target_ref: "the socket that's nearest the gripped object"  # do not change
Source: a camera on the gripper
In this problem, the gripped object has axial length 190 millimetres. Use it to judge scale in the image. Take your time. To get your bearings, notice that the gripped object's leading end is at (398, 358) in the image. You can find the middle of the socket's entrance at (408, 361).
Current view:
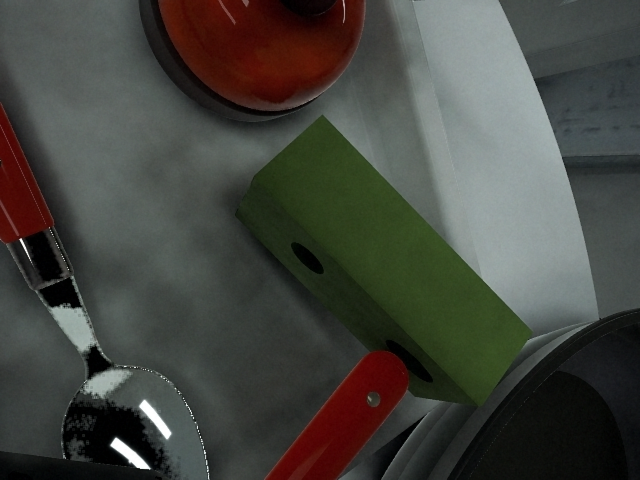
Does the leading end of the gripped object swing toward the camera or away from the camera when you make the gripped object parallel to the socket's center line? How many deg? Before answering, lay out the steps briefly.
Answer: If it were straight, the gripped object would be seen about 73° from end-on
It's seen about 72° from end-on
Its back end leans 73 - 72 = 1° toward the camera, so its leading end points away from the camera
So: Toward, 1 degree
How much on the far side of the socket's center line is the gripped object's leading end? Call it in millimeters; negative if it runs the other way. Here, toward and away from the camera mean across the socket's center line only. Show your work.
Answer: Leading end at (398, 358), socket at (408, 361)
Gap along the axis ≈ 0.4 mm
Pushed straight in, it lands at (398, 357)
Its miss has a component of 3.6 px away from the camera
Scale that way ≈ 0.92 px/mm
Offset = 3.6 / 0.92 = 3.9 mm
So: +3.9
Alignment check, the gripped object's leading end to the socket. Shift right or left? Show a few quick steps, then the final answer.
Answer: Leading end at (398, 358), socket at (408, 361)
Gap along the axis ≈ 0.4 mm
Pushed straight in, it lands at (398, 357)
Its miss has a component of 10.1 px left
Scale that way ≈ 3.24 px/mm
Offset = 10.1 / 3.24 = 3.1 mm
So: Right
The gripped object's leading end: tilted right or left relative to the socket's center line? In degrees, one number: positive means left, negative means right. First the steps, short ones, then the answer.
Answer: Leading end at (398, 358)
30 mm back along its center line: (338, 432)
If it were straight, that would be at (338, 432)
The difference has a component of 0.9 px left
At about 3.42 px/mm, that's 0.9 / 3.42 = 0.3 mm
Its back end leans asin(0.3 / 30) = 1° that way, so its leading end points right
So: -1
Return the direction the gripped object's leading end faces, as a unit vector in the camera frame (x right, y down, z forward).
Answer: [0.66, -0.66, 0.36]
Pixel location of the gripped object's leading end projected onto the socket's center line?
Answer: (408, 362)
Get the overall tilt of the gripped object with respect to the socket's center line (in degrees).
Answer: 1 degree
